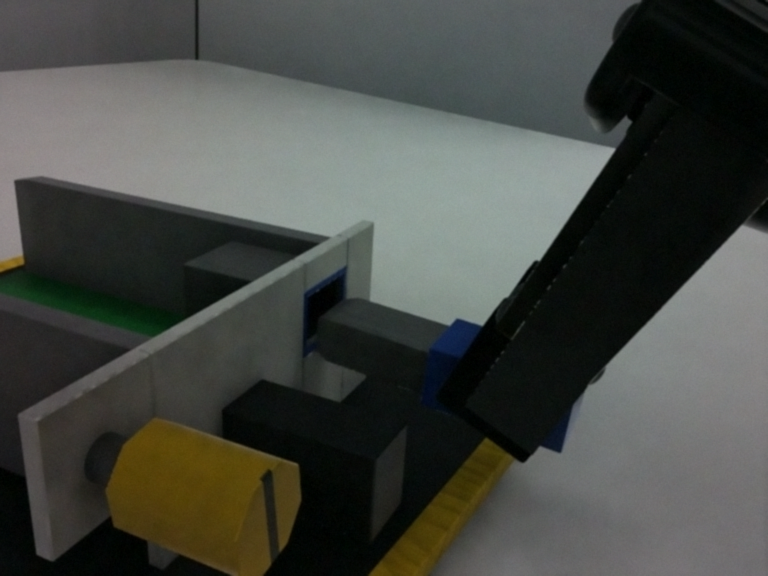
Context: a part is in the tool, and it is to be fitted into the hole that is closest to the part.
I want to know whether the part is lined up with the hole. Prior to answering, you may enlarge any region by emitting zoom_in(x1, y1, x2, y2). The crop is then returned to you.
zoom_in(240, 180, 460, 400)
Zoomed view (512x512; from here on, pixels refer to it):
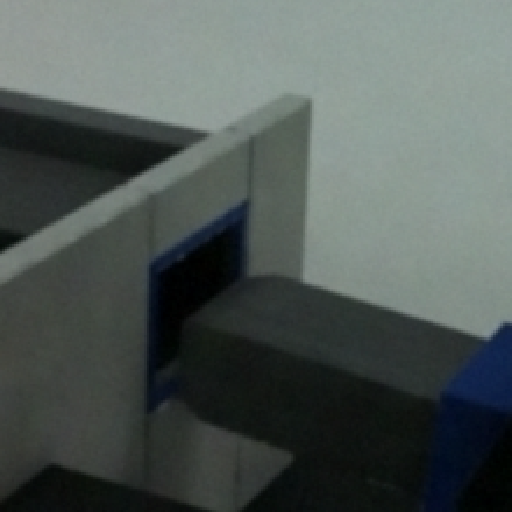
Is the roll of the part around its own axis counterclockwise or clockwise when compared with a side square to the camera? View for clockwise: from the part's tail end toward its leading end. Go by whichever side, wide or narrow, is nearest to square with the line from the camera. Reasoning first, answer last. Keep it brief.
Across its leading end, its midline runs from (202, 377) to (210, 293)
Square to the camera, that would run from (191, 381) to (222, 290)
So it's rolled about 31° counterclockwise
=> counterclockwise
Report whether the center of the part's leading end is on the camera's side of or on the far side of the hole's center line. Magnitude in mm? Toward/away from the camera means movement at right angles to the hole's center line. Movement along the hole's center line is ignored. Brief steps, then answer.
Leading end at (206, 335), hole at (199, 305)
Gap along the axis ≈ 2.4 mm
Pushed straight in, it lands at (182, 329)
Its miss has a component of 10.8 px towards the camera
Scale that way ≈ 5.14 px/mm
Offset = 10.8 / 5.14 = 2.1 mm
=> 2.1 mm to the camera's side
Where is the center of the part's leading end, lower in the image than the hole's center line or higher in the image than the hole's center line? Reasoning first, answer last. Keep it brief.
Leading end at (206, 335), hole at (199, 305)
Gap along the axis ≈ 2.4 mm
Pushed straight in, it lands at (182, 329)
Its miss has a component of 27.4 px down in the image
Scale that way ≈ 11.89 px/mm
Offset = 27.4 / 11.89 = 2.3 mm
=> lower
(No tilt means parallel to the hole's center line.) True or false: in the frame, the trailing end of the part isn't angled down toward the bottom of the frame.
False
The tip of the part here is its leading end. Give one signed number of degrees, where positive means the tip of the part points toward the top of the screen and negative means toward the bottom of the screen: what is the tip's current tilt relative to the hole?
3
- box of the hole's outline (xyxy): [158, 223, 238, 391]
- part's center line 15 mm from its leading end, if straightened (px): (371, 377)
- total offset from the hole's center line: 3.1 mm
